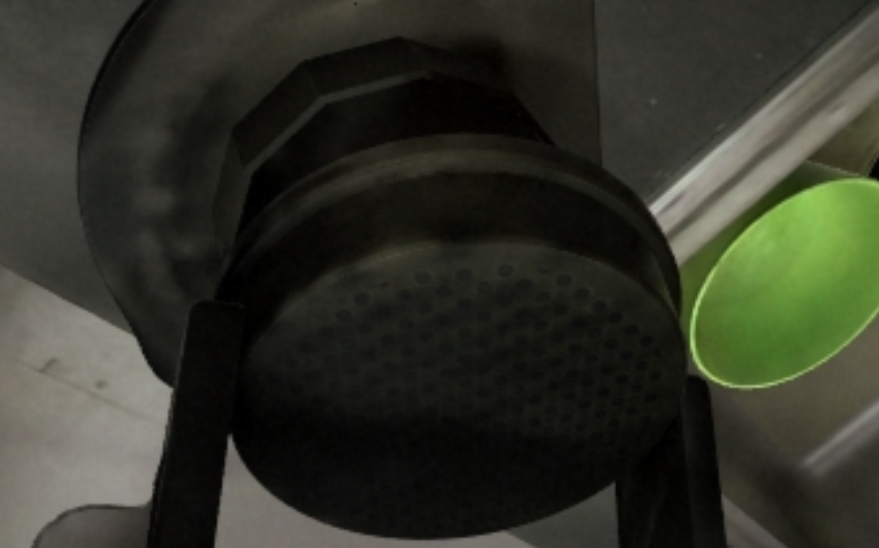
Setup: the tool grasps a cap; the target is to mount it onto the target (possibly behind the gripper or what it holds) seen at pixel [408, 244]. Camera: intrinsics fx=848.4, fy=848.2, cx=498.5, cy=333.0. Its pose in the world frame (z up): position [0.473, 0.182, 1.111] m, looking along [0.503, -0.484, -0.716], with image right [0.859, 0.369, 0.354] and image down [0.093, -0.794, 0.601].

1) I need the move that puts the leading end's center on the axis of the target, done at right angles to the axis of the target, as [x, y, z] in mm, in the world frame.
[-2.1, 3.2, 0.0]

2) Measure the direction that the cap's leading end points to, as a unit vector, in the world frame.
[0.15, 0.16, -0.98]

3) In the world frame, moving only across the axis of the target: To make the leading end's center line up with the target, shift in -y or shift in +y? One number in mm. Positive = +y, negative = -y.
3.2

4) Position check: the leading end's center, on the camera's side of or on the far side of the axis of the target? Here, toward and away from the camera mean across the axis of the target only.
far side

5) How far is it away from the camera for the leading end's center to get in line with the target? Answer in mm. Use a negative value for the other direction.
-3.8

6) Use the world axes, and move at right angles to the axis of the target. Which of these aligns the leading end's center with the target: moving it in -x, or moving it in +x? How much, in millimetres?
-x, 2.1 mm

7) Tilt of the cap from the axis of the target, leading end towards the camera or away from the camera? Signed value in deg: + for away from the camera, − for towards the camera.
-1

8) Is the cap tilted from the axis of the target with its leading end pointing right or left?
right

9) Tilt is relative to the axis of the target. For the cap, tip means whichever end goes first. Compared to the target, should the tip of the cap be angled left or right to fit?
Left.
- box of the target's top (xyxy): [222, 73, 569, 381]
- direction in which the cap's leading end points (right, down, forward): [-0.16, -0.70, 0.70]
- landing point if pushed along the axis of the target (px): [413, 261]
